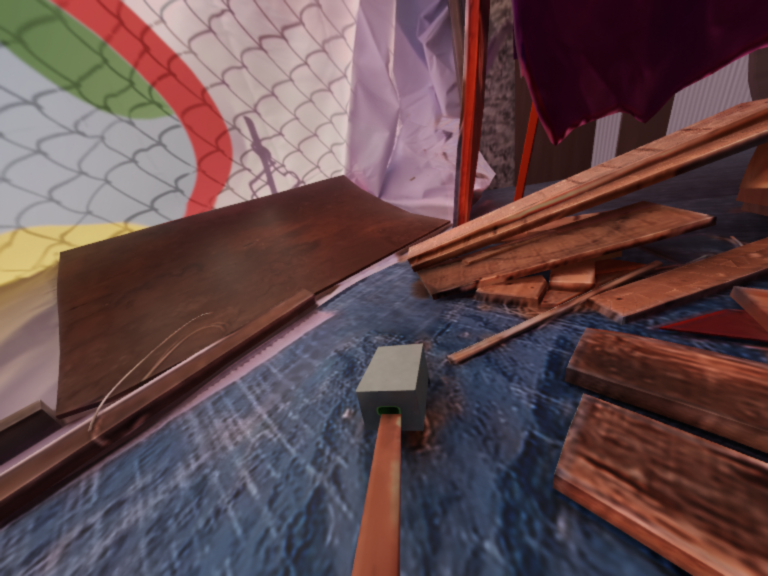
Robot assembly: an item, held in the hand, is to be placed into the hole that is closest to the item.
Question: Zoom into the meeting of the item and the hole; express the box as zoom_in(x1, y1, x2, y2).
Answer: zoom_in(320, 370, 460, 510)
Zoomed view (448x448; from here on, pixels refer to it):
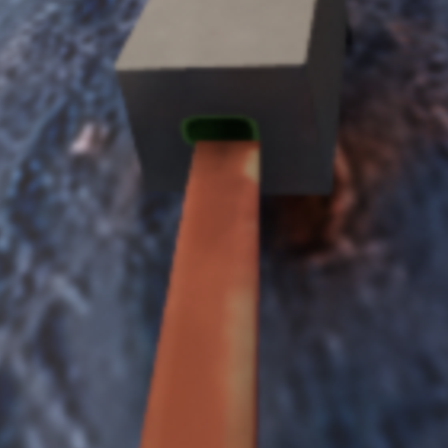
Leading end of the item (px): (227, 142)
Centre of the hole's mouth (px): (219, 131)
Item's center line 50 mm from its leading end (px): (199, 408)
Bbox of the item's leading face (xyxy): [196, 139, 259, 146]
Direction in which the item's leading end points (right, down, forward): [0.09, -0.03, 1.00]
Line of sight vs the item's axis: 29°
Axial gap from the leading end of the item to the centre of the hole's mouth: 4.9 mm
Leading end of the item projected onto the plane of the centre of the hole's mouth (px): (233, 121)
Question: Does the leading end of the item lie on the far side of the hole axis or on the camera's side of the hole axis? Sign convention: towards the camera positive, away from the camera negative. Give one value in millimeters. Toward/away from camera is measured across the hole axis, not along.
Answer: 3.0
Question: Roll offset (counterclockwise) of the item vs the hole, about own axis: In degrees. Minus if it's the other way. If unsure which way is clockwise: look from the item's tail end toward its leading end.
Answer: -7
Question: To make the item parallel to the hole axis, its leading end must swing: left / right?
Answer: Right
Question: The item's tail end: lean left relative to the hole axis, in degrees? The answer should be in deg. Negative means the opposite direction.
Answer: -5
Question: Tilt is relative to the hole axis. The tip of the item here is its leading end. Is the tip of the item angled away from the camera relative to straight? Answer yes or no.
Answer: yes
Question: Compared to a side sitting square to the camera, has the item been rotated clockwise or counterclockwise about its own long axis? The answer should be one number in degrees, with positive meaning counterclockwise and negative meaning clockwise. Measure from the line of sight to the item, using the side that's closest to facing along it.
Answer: 9
